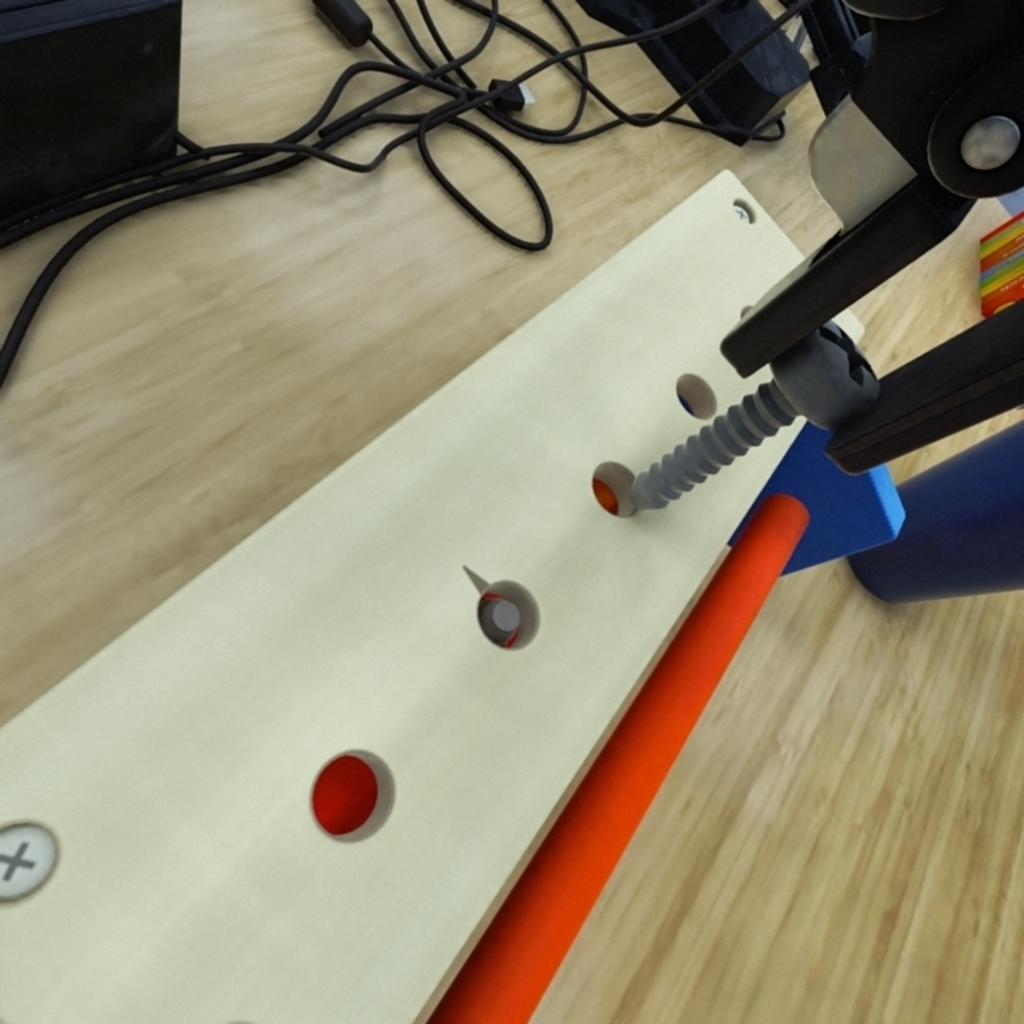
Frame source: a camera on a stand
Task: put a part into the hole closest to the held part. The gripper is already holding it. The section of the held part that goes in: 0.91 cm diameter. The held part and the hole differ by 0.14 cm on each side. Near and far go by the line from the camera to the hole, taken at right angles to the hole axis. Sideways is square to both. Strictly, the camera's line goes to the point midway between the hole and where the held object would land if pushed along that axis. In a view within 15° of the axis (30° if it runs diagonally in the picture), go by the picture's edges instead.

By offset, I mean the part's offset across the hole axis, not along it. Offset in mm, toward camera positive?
-1 mm

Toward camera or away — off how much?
1 mm away from the camera.

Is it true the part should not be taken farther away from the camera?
Yes

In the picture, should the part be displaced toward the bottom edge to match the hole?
No

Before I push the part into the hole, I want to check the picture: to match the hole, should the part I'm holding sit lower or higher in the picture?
higher

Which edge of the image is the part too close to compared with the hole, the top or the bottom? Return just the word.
bottom

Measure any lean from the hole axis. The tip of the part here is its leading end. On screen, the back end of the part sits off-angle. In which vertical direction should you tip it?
Down

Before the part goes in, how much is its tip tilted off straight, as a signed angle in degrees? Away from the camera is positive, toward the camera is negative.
-13°

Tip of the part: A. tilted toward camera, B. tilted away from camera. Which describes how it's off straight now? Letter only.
A

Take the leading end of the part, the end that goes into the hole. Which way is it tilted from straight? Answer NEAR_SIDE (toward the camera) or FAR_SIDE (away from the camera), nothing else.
NEAR_SIDE
